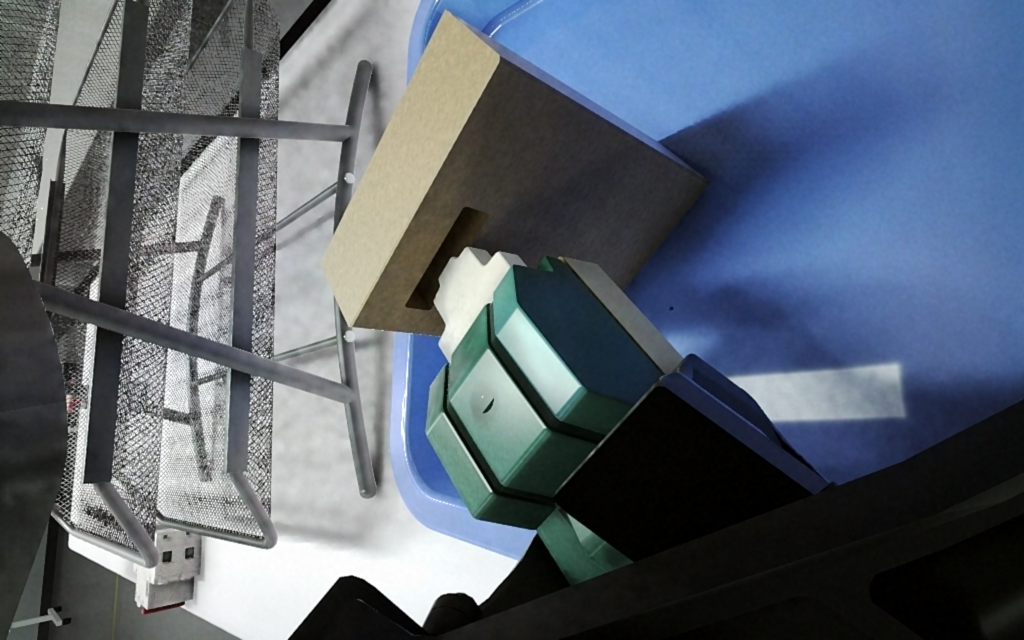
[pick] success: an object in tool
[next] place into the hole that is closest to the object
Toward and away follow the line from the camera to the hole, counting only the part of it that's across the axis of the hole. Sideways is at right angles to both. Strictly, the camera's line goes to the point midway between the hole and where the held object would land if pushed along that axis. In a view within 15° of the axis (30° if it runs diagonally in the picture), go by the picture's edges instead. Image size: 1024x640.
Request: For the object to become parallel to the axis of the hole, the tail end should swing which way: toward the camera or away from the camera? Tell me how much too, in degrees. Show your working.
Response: If it were straight, the object would be seen about 47° from end-on
It's seen about 50° from end-on
Its tail end leans 50 - 47 = 3° away from the camera, so its leading end points toward the camera
Final answer: toward, 3 degrees
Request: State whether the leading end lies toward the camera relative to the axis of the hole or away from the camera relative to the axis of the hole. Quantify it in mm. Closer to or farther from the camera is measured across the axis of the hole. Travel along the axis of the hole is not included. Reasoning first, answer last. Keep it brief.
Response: Leading end at [454, 268], hole at [446, 261]
Gap along the axis ≈ 1.3 mm
Pushed straight in, it lands at [452, 266]
Its miss has a component of 7.1 px away from the camera
Scale that way ≈ 2.48 px/mm
Offset = 7.1 / 2.48 = 2.9 mm
Final answer: away, 2.9 mm
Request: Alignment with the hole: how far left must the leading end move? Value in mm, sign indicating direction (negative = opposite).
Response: 0.8
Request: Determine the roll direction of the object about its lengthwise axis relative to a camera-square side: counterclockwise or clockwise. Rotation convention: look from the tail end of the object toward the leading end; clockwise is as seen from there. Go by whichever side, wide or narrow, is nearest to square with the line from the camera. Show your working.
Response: Across its leading end, its midline runs from [446, 281] to [462, 256]
Square to the camera, that would run from [440, 278] to [467, 259]
So it's rolled about 34° counterclockwise
Final answer: counterclockwise
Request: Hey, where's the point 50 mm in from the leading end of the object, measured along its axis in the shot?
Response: [548, 404]
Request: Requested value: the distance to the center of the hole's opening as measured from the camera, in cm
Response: 16.0 cm
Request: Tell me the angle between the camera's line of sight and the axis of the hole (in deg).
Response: 46 degrees
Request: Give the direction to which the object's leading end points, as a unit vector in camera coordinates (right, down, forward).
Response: [-0.50, -0.68, 0.54]
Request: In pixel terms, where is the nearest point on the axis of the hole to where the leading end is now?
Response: [447, 264]
